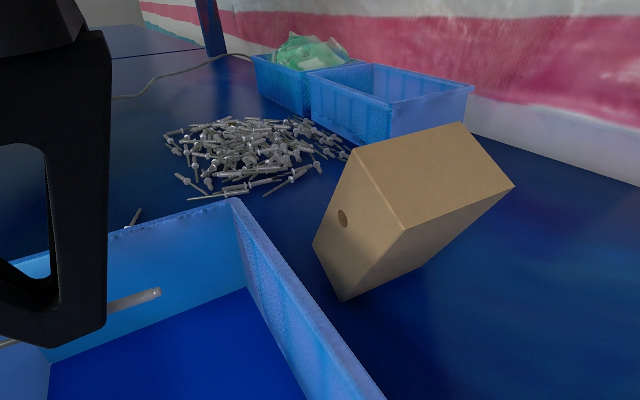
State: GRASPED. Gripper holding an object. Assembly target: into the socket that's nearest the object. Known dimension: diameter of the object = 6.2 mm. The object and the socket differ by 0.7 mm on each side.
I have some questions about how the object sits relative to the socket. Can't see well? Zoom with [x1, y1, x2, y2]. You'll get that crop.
[20, 10, 410, 400]
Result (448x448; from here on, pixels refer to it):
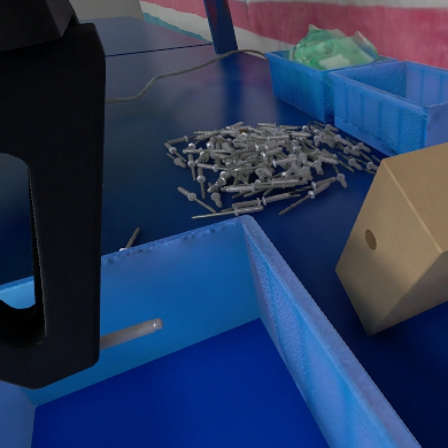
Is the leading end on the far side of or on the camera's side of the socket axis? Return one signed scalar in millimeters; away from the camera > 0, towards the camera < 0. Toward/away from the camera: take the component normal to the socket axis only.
-6.4
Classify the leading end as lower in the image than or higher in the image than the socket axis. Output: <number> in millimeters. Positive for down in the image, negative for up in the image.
+2.7
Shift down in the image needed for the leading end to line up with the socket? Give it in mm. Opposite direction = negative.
-2.7
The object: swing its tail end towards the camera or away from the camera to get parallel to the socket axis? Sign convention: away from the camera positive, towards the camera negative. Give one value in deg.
+0.5
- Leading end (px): (163, 322)
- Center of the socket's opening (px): (370, 239)
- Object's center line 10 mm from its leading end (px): (122, 336)
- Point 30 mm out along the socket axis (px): (291, 267)
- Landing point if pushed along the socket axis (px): (380, 244)
